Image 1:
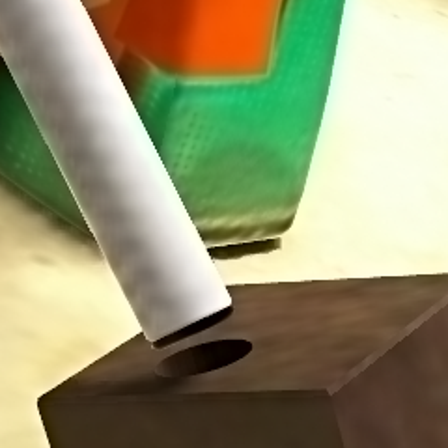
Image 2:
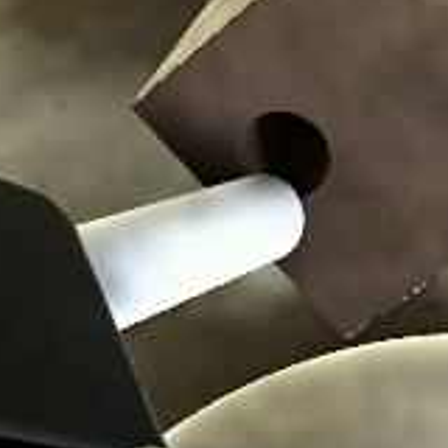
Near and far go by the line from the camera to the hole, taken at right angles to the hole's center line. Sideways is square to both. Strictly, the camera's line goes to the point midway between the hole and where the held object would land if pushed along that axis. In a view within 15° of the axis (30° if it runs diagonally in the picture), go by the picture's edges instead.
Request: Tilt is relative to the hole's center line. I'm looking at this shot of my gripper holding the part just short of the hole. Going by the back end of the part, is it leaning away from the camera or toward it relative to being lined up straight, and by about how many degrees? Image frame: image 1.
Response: Away from the camera, 16°

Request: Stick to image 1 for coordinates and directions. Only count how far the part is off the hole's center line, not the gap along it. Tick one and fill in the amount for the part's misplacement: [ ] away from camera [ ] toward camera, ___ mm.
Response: Toward camera, 5 mm

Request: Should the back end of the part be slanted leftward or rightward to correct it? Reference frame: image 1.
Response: It should be slanted rightward.
